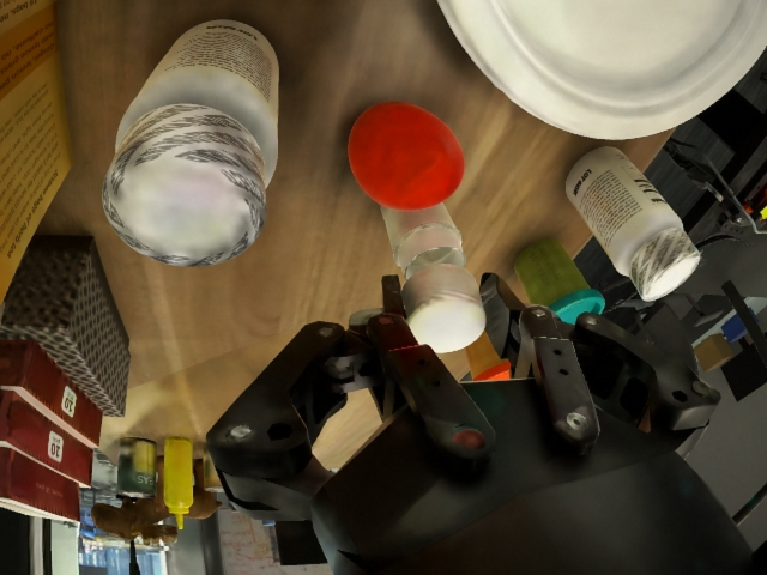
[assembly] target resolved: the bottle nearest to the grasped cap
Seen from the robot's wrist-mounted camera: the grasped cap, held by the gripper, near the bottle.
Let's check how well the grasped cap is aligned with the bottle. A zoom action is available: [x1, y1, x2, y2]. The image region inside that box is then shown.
[360, 230, 500, 370]
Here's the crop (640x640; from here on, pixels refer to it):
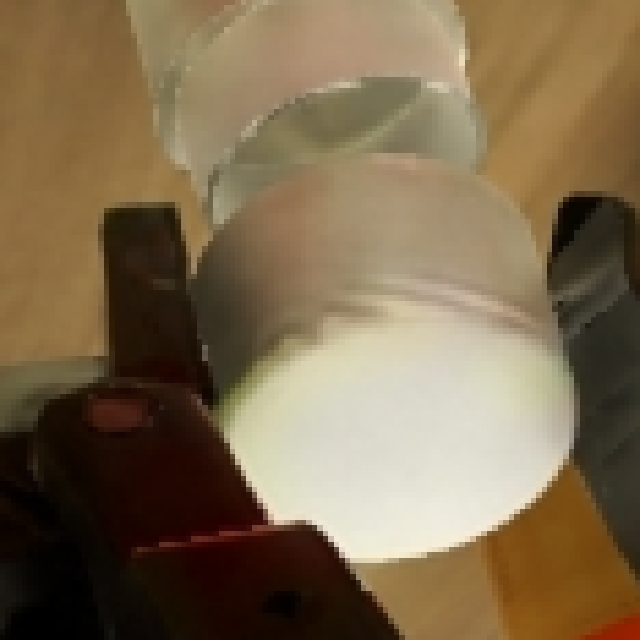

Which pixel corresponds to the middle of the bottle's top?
[347, 179]

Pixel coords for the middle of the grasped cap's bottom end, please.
[364, 290]

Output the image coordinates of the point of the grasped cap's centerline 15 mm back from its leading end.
[390, 410]

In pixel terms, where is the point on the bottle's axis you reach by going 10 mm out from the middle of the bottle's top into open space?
[376, 258]

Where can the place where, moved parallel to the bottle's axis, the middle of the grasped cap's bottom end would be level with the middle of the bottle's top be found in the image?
[320, 167]

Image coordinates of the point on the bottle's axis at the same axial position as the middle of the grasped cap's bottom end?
[391, 301]

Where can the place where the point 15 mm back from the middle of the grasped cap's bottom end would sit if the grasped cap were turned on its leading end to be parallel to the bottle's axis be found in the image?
[410, 425]

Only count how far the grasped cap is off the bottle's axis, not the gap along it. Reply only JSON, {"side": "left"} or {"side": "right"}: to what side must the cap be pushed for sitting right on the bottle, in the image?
{"side": "right"}

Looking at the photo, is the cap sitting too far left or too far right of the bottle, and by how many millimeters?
Too far left, 2.1 mm

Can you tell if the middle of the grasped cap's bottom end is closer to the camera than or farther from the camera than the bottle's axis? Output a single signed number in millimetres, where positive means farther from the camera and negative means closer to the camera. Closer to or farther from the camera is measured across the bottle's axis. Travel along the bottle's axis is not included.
-3.4

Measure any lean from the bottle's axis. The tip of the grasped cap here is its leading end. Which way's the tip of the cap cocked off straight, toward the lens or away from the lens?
Away

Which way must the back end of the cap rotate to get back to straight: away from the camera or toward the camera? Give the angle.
Away from the camera, 12.3°

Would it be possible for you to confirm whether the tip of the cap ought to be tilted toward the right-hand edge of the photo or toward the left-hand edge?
It ought to be tilted toward the left-hand edge.
